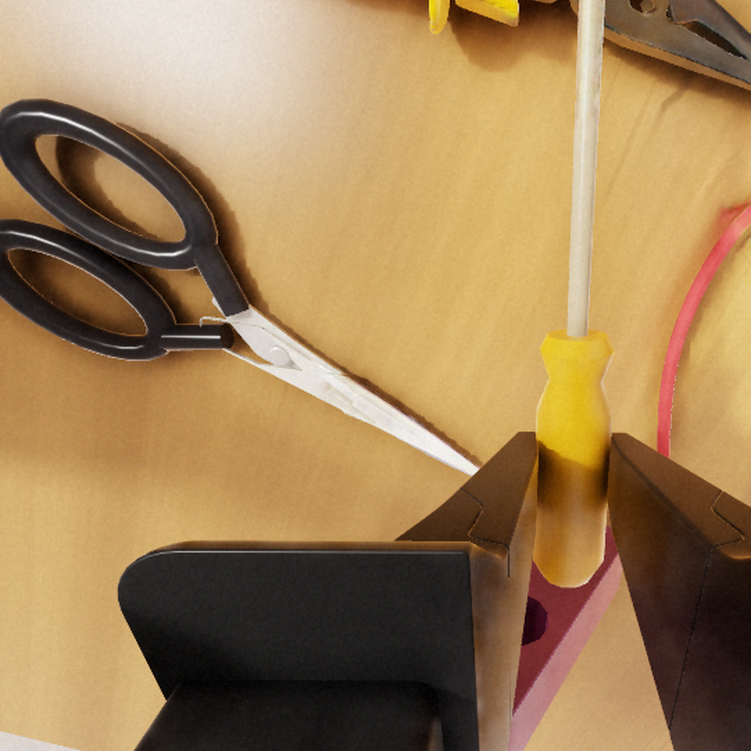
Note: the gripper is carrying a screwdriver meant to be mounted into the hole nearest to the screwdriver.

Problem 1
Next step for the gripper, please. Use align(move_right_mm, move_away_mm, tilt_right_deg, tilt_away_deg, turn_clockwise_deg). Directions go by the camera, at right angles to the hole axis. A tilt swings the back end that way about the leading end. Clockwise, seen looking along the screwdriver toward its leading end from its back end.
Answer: align(-11.9, 6.2, 5, -3, 0)

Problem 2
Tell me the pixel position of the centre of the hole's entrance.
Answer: (514, 617)

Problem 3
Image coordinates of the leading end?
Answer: (566, 574)

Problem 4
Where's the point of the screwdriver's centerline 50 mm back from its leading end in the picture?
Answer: (575, 374)

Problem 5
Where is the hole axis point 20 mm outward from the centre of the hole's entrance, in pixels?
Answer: (520, 560)

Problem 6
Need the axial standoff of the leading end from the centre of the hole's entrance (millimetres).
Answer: 23 mm

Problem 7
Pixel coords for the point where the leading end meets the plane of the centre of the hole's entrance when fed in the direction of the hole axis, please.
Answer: (555, 642)

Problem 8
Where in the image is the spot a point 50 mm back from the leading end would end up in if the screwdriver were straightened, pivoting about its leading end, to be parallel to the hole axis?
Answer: (598, 379)

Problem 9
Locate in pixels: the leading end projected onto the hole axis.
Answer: (521, 551)
